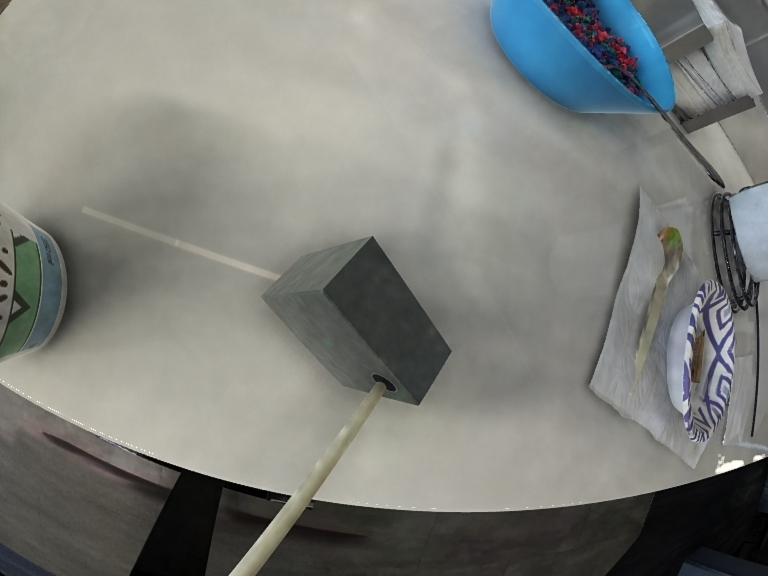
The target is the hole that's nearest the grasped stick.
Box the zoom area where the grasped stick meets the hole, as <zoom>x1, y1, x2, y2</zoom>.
<zoom>320, 340, 420, 440</zoom>
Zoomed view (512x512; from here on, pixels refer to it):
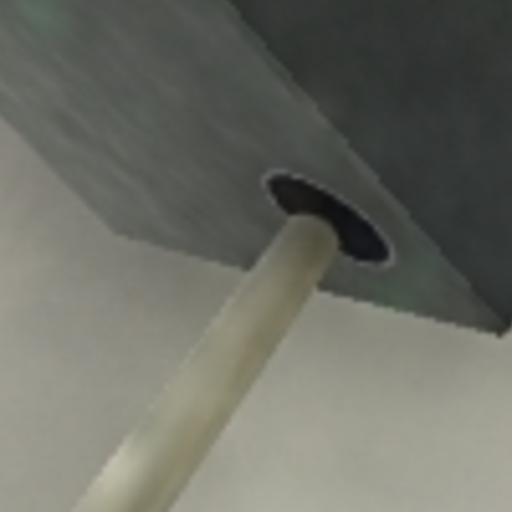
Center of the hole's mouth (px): (328, 220)
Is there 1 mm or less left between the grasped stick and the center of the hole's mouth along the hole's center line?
Yes
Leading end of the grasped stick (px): (319, 226)
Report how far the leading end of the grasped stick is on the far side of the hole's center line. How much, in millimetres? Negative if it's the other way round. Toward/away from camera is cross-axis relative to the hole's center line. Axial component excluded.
0.0
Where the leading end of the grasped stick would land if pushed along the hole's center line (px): (325, 218)
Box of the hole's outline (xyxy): [268, 175, 389, 263]
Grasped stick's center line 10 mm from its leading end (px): (234, 350)
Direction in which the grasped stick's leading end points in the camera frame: [0.49, -0.57, 0.66]
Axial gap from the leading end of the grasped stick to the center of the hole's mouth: 0.7 mm
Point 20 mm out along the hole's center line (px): (139, 485)
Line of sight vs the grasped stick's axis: 61.5°
